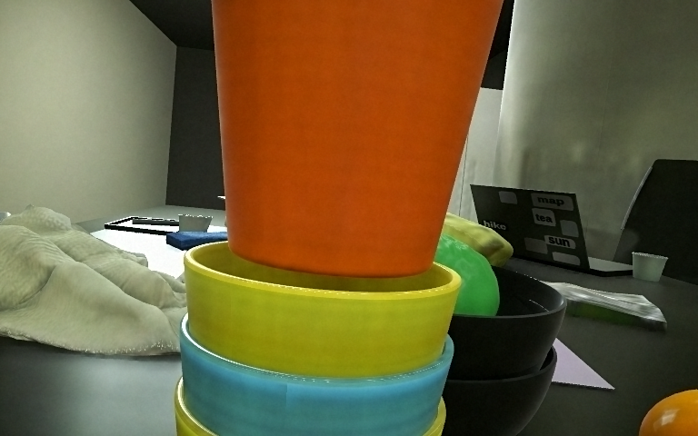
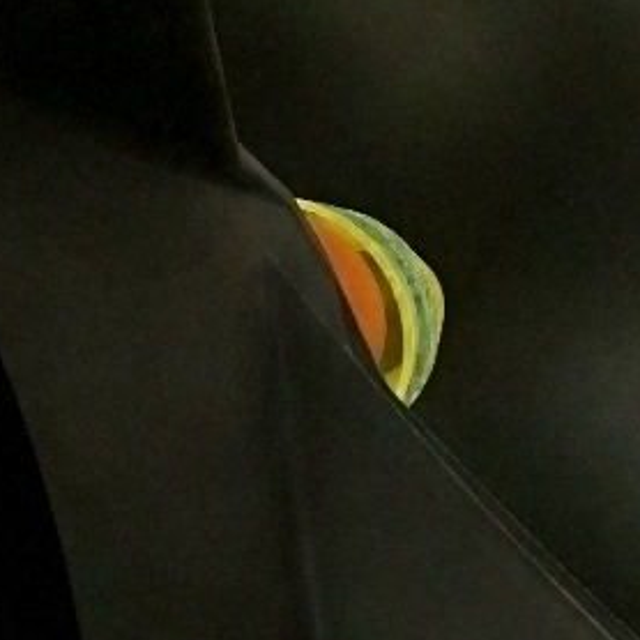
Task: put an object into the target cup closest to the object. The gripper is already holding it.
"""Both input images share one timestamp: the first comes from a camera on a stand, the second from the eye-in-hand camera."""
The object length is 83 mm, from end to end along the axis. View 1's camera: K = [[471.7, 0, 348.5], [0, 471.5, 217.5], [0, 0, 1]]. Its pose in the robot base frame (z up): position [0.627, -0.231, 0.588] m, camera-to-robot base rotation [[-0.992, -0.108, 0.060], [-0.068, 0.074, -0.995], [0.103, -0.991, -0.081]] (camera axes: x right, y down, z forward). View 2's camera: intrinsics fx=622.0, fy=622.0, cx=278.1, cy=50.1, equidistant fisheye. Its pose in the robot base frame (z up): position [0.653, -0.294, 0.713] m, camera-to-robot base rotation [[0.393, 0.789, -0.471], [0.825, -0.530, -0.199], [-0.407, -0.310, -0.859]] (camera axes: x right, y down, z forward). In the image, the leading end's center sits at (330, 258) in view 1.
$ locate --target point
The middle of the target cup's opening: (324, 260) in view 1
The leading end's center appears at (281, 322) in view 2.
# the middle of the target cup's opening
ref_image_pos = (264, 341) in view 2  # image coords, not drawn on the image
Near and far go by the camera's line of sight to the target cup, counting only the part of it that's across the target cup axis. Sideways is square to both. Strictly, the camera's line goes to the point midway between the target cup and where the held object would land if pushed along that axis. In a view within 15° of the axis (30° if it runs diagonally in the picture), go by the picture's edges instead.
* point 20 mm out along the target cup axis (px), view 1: (331, 192)
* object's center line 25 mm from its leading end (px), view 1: (339, 167)
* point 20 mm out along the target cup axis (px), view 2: (227, 350)
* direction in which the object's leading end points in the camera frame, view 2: [0.41, 0.30, 0.86]
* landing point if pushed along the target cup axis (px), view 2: (285, 322)
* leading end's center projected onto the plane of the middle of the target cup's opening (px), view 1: (329, 266)

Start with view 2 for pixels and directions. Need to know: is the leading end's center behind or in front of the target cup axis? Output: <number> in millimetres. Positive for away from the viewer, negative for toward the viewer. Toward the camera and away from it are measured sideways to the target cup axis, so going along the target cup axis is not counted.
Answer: -7

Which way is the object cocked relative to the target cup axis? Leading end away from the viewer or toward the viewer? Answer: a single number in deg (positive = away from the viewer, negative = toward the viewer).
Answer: -1

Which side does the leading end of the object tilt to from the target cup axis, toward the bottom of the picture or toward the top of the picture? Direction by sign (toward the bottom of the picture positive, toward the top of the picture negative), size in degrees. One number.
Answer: 0

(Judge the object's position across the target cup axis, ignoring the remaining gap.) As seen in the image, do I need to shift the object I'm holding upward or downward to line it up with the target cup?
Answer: downward

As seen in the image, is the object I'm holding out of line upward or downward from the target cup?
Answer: upward
